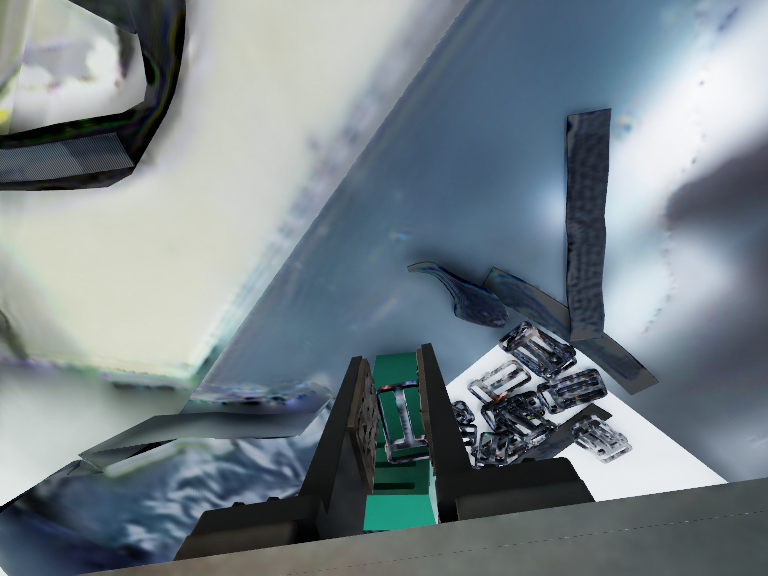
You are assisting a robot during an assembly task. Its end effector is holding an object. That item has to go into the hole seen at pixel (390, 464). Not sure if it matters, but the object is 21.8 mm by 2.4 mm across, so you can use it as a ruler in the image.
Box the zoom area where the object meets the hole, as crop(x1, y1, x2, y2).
crop(330, 340, 500, 510)
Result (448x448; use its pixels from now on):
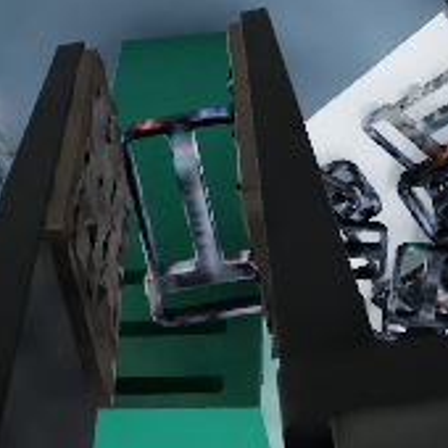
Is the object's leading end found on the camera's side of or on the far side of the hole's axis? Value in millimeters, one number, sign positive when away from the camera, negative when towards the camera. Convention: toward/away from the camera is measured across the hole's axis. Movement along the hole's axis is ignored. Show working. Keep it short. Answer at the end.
Leading end at [222, 314], hole at [159, 327]
Gap along the axis ≈ 5.2 mm
Pushed straight in, it lands at [227, 335]
Its miss has a component of 27.9 px towards the camera
Scale that way ≈ 5.23 px/mm
Offset = 27.9 / 5.23 = 5.3 mm
So: -5.3
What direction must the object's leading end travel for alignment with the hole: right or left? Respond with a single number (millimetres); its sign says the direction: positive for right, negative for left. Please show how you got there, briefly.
Leading end at [222, 314], hole at [159, 327]
Gap along the axis ≈ 5.2 mm
Pushed straight in, it lands at [227, 335]
Its miss has a component of 63.3 px right
Scale that way ≈ 6.13 px/mm
Offset = 63.3 / 6.13 = 10.3 mm
So: -10.3
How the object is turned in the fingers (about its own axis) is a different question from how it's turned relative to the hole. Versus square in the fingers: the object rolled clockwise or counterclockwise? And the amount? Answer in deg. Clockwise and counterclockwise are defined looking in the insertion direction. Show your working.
Across its leading end, its midline runs from [157, 325] to [287, 302]
Square in the fingers, that would run from [157, 324] to [287, 304]
So it's rolled about 2° counterclockwise
So: 2° counterclockwise
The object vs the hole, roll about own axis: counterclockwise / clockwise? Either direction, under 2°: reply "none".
Counterclockwise
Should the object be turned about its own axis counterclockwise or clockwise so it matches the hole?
Clockwise
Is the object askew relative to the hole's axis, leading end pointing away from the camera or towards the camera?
Towards
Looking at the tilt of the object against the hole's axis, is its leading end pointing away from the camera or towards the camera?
Towards
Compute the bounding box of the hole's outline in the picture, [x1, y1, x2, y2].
[93, 317, 227, 337]
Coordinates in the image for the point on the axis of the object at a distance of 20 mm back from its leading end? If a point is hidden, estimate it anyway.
[196, 206]
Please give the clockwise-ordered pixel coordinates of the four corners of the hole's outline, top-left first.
[96, 322], [227, 317], [226, 333], [93, 337]
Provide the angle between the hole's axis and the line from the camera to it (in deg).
39
